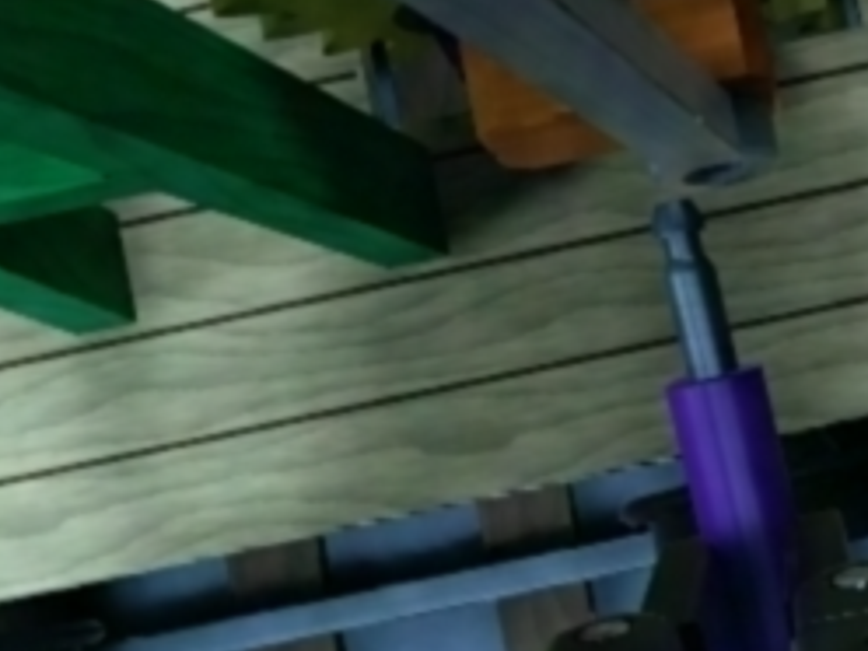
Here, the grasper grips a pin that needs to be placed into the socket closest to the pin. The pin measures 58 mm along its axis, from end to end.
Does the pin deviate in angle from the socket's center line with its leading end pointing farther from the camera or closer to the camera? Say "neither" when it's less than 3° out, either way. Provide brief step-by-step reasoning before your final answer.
If it were straight, the pin would be seen about 77° from end-on
It's seen about 89° from end-on
Its tail end leans 89 - 77 = 12° farther from the camera, so its leading end points closer to the camera
Answer: closer
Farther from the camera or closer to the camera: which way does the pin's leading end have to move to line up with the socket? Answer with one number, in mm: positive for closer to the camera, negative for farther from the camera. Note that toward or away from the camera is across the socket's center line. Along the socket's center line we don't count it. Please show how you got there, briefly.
Leading end at (672, 201), socket at (717, 173)
Gap along the axis ≈ 3.3 mm
Pushed straight in, it lands at (666, 172)
Its miss has a component of 10.5 px closer to the camera
Scale that way ≈ 2.13 px/mm
Offset = 10.5 / 2.13 = 4.9 mm
Answer: -4.9
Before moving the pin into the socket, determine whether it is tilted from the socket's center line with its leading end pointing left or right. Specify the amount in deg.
left, 1°
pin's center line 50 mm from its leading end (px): (773, 624)
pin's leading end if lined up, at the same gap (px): (723, 201)
